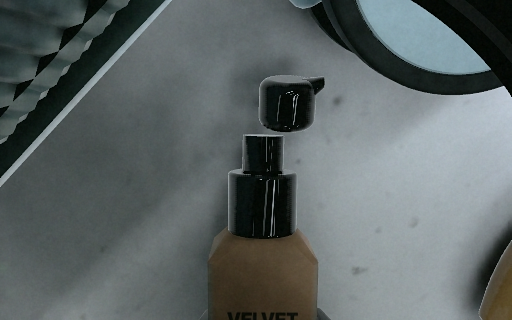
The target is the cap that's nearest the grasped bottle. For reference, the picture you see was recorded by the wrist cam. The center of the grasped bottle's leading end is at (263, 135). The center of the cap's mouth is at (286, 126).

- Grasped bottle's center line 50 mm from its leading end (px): (261, 311)
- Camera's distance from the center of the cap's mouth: 13.3 cm
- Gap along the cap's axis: 3.2 mm
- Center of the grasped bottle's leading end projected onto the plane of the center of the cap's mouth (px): (263, 123)
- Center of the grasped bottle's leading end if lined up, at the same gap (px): (285, 137)
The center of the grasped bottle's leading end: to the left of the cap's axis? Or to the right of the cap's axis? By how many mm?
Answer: Left, 6.0 mm
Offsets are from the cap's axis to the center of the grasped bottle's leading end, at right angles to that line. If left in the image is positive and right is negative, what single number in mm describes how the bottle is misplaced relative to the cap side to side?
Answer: +6.0 mm
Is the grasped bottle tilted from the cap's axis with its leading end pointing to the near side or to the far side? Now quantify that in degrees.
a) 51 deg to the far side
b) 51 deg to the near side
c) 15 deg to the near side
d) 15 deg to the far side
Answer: d
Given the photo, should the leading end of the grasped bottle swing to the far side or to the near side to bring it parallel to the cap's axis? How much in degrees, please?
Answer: Near side, 15 deg
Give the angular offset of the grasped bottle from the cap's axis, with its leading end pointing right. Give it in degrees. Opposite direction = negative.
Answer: -1
